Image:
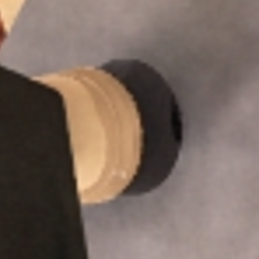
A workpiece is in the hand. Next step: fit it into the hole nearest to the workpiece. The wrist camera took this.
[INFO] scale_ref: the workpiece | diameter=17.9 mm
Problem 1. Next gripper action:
Move the workpiece 1.8 mm closer to the camera. Then push it straight in.
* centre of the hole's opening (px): x=126, y=126
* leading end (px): x=92, y=134
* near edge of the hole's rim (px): x=181, y=119
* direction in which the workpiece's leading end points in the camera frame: [0.69, -0.06, 0.72]
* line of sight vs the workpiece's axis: 43°
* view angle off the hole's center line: 40°
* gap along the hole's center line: 4.9 mm
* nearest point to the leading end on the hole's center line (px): x=102, y=130
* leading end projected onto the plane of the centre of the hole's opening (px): x=117, y=131
